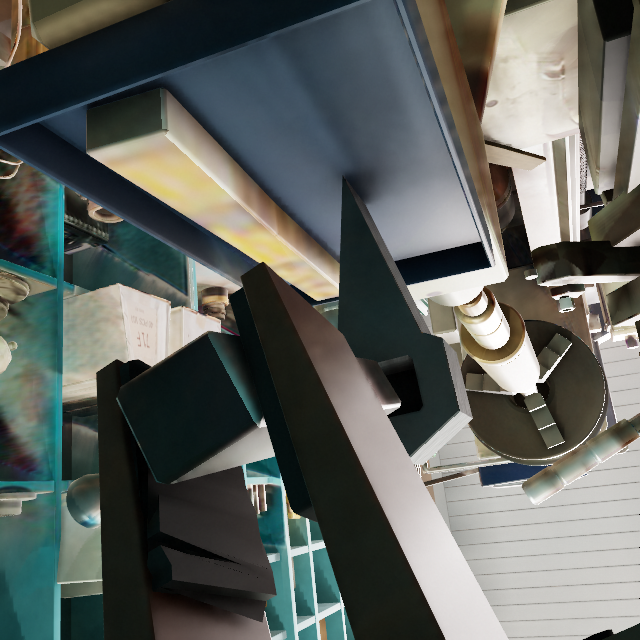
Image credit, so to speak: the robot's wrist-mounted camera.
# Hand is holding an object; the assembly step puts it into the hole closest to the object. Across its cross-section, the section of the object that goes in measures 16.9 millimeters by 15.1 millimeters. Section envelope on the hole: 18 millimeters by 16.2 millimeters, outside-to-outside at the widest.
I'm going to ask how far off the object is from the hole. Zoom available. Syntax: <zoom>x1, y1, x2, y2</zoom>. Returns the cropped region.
<zoom>270, 290, 450, 470</zoom>
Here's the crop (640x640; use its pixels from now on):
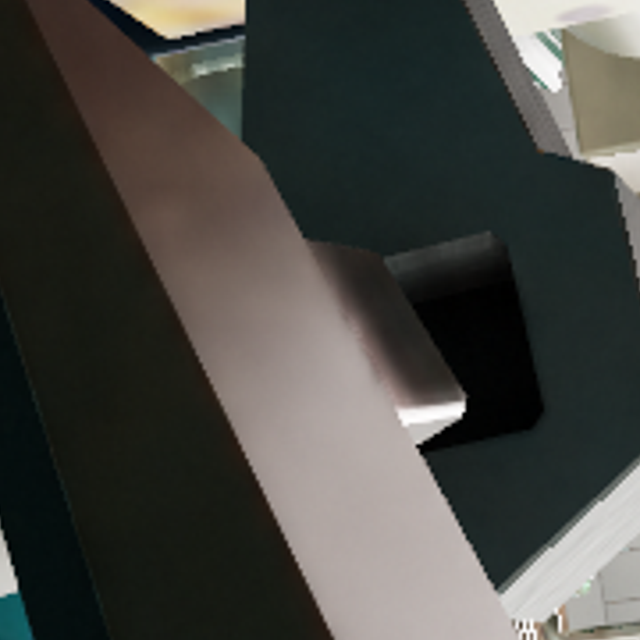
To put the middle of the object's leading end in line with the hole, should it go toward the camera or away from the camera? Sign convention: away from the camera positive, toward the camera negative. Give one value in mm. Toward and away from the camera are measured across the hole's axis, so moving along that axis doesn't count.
-3
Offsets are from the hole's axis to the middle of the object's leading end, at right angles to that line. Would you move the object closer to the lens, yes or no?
Yes
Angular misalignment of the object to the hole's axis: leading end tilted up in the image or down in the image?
up
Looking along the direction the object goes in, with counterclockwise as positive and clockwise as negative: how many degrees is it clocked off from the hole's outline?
18°
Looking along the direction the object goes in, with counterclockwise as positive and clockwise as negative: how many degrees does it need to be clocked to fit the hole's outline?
-18°
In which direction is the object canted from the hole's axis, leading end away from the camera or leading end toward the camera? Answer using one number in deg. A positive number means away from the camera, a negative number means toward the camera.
5
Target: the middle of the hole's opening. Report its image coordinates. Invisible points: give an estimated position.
(417, 351)
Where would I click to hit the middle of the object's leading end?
(336, 380)
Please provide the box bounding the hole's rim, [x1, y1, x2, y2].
[294, 227, 547, 474]
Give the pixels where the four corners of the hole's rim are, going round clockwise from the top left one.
(294, 281), (503, 227), (547, 425), (332, 474)
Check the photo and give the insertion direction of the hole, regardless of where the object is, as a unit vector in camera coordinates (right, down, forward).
[0.36, 0.22, 0.91]
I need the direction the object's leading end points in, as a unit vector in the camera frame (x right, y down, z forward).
[0.31, 0.10, 0.95]
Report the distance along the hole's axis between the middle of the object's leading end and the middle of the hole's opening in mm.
8 mm
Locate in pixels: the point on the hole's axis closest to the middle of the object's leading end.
(392, 339)
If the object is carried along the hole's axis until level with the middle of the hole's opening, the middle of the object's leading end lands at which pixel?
(363, 390)
